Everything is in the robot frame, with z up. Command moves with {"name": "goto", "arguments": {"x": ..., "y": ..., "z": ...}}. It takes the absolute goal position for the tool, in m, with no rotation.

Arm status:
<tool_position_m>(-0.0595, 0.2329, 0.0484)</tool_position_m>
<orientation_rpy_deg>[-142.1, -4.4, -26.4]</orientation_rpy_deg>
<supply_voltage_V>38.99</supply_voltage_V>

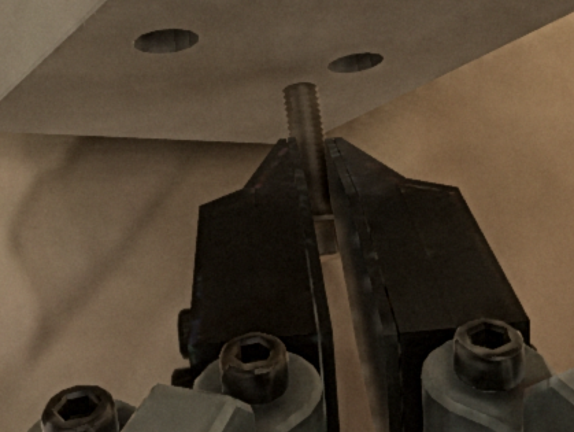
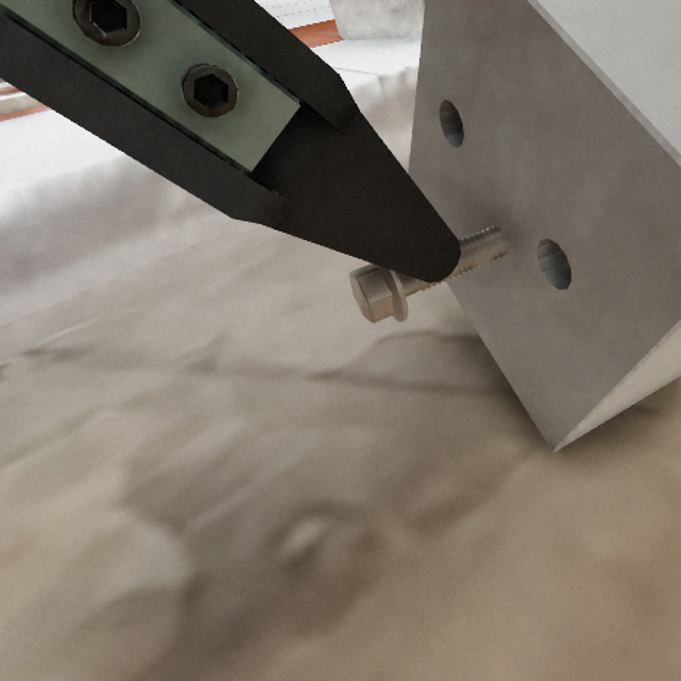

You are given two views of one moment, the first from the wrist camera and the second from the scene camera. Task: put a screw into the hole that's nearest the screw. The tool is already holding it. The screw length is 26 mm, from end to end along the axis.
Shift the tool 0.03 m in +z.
{"name": "goto", "arguments": {"x": -0.0595, "y": 0.2329, "z": 0.0784}}
